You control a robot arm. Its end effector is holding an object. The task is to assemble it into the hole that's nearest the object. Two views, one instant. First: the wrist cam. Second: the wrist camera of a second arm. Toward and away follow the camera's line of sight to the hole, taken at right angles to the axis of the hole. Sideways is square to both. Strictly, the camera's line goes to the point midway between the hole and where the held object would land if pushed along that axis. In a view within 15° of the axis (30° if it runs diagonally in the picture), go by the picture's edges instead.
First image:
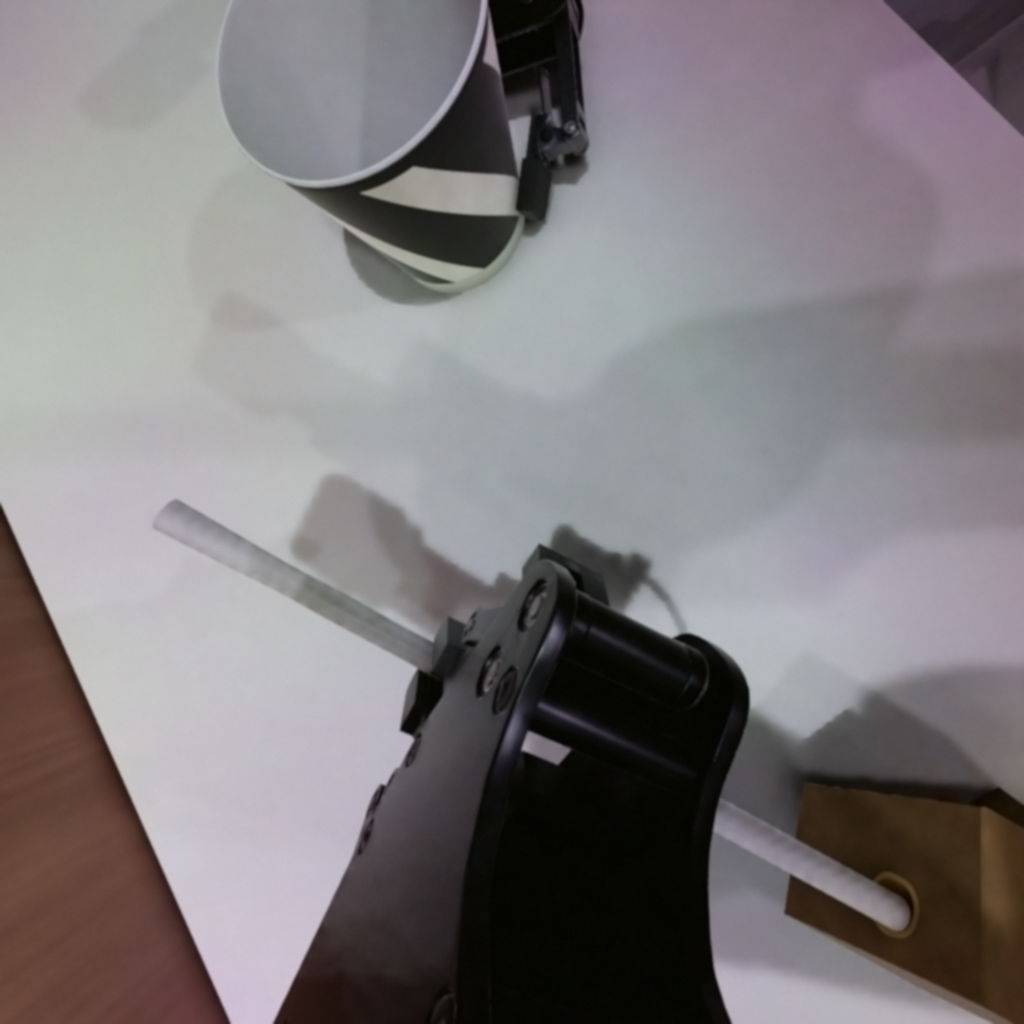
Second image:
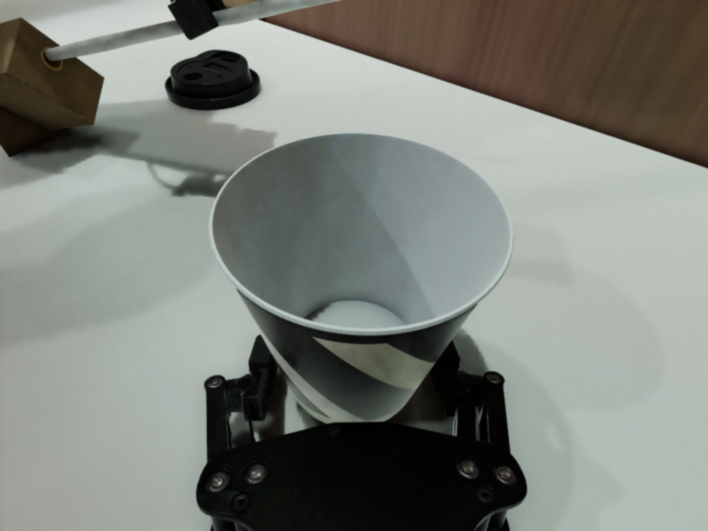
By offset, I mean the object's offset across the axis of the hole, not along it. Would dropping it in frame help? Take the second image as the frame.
Yes

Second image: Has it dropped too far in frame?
No
